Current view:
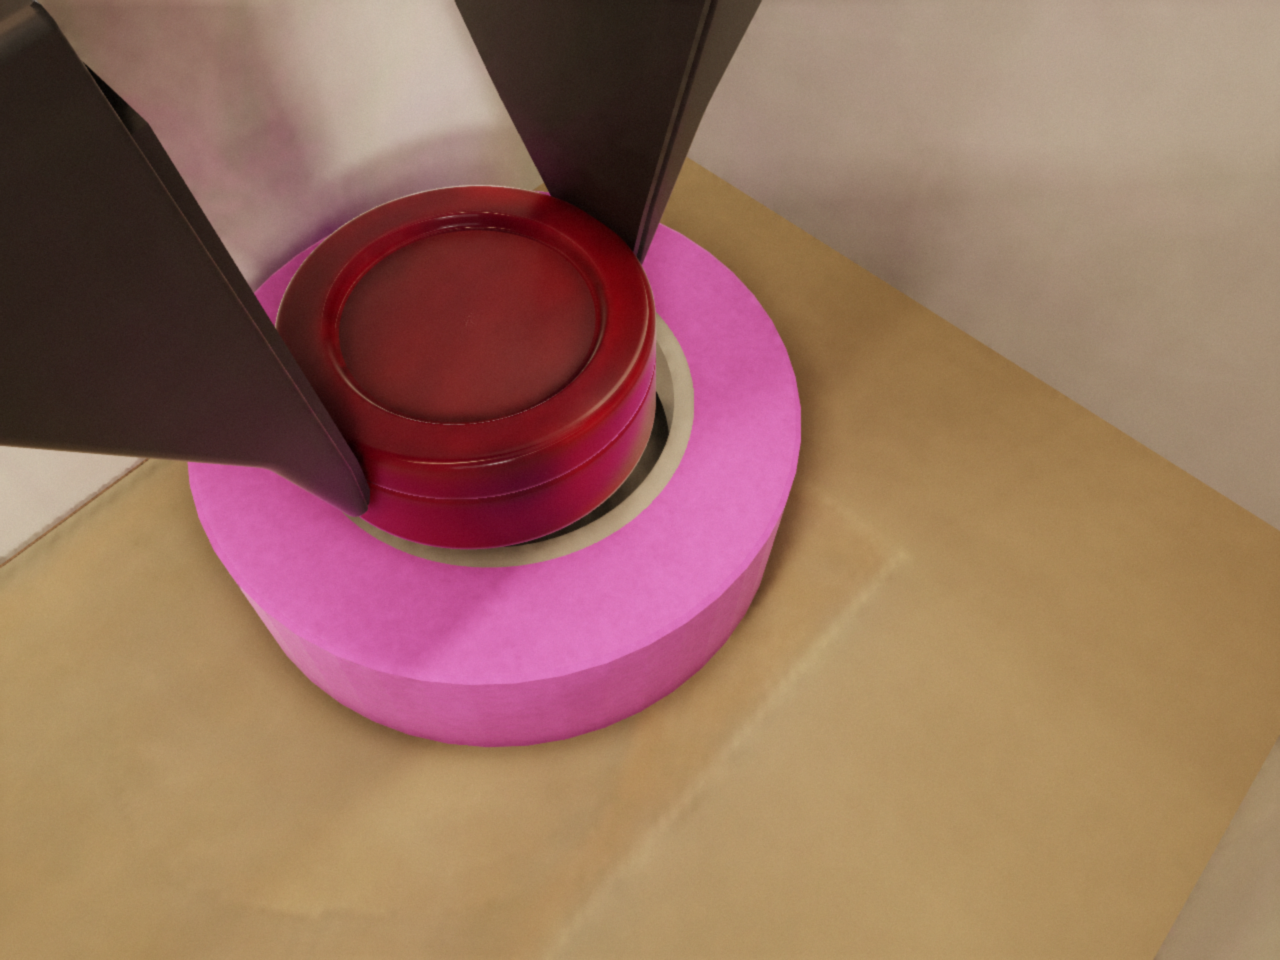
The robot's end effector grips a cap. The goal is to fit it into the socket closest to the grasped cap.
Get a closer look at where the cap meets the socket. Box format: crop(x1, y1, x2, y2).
crop(160, 80, 810, 730)
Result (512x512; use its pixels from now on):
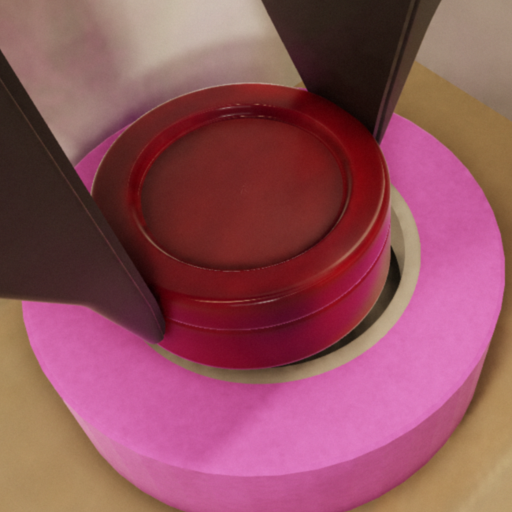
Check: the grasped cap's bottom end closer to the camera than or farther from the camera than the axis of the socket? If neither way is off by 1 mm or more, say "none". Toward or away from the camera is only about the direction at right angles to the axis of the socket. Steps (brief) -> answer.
Lower end at [254, 251], socket at [268, 247]
Gap along the axis ≈ 2.0 mm
Pushed straight in, it lands at [255, 258]
Its miss has a component of 9.6 px closer to the camera
Scale that way ≈ 4.78 px/mm
Offset = 9.6 / 4.78 = 2.0 mm
So: Closer
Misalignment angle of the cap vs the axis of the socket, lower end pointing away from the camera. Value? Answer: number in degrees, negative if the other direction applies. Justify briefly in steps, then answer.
If it were straight, the cap would be seen about 37° from end-on
It's seen about 38° from end-on
Its top leans 38 - 37 = 1° farther from the camera, so its lower end points closer to the camera
So: -1
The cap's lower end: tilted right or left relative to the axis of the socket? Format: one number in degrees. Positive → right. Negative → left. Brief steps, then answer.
Lower end at [254, 251]
10 mm back along its center line: [247, 211]
If it were straight, that would be at [248, 212]
The difference has a component of 1.2 px left
At about 6.59 px/mm, that's 1.2 / 6.59 = 0.2 mm
Its top leans asin(0.2 / 10) = 1° that way, so its lower end points right
So: 1
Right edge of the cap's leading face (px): [387, 232]
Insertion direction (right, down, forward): [-0.04, 0.53, 0.84]
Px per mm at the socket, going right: 6.0
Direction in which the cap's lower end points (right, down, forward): [-0.02, 0.54, 0.84]
